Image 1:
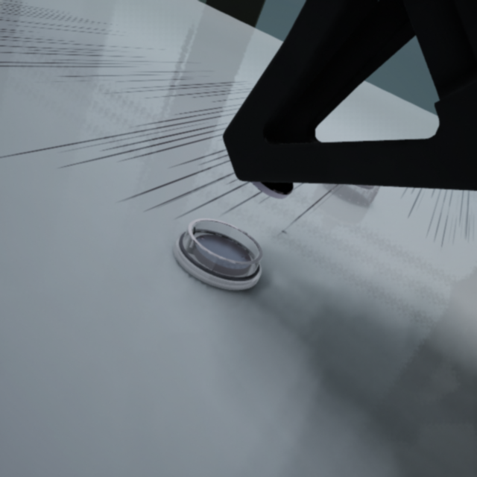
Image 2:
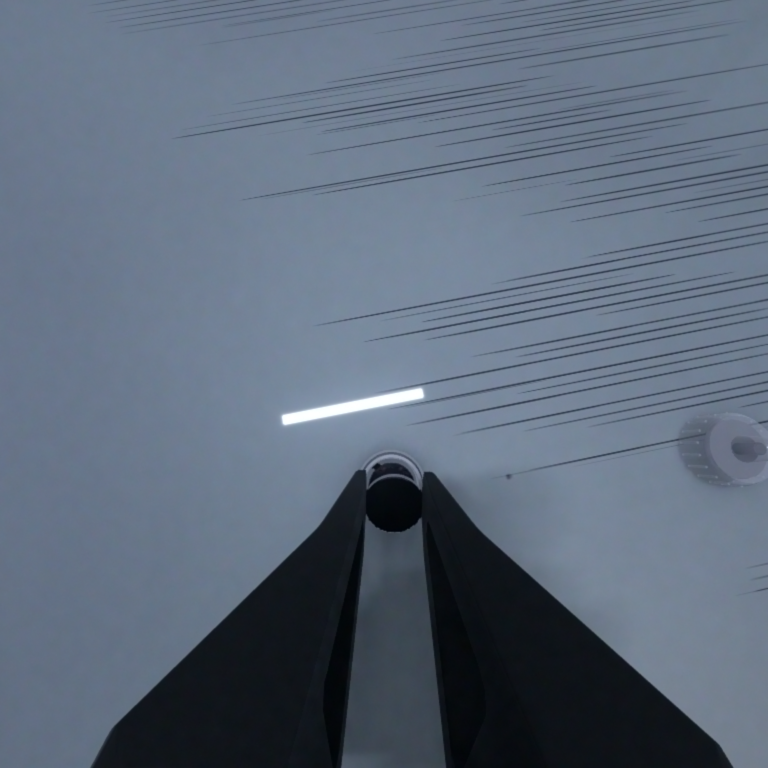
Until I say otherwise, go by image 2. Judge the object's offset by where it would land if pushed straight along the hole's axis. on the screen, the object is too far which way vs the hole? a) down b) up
a

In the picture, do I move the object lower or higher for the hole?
Move it higher in the picture.

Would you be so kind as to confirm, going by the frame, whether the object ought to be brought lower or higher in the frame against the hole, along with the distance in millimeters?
Higher, 2 mm

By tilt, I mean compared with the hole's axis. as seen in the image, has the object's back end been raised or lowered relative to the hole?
it's been lowered.

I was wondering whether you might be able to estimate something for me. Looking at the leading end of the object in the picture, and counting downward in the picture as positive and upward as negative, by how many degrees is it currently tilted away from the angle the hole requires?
-20°

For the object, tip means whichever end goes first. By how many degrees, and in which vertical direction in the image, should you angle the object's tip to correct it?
20° down
